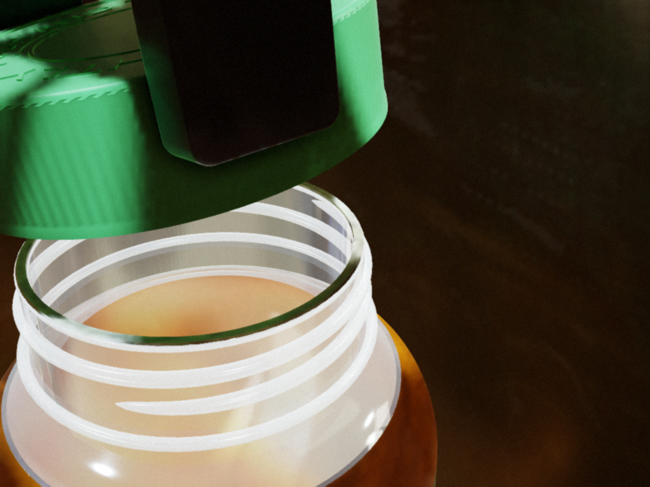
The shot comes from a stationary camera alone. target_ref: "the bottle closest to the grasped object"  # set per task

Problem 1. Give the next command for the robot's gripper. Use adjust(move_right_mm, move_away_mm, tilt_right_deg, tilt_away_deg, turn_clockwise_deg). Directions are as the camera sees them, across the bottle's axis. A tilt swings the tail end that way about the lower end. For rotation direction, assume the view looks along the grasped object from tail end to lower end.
adjust(0.5, 0.6, 9, -3, 0)

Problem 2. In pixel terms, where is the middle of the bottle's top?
(194, 237)

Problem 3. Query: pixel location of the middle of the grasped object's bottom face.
(180, 137)

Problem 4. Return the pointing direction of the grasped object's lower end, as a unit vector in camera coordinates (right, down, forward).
[0.18, 0.87, 0.46]

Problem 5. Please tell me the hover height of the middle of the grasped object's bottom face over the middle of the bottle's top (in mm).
19.1

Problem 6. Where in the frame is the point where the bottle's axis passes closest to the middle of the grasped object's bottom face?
(183, 136)

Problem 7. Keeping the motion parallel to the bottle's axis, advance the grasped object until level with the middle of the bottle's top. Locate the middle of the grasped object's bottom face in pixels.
(192, 239)
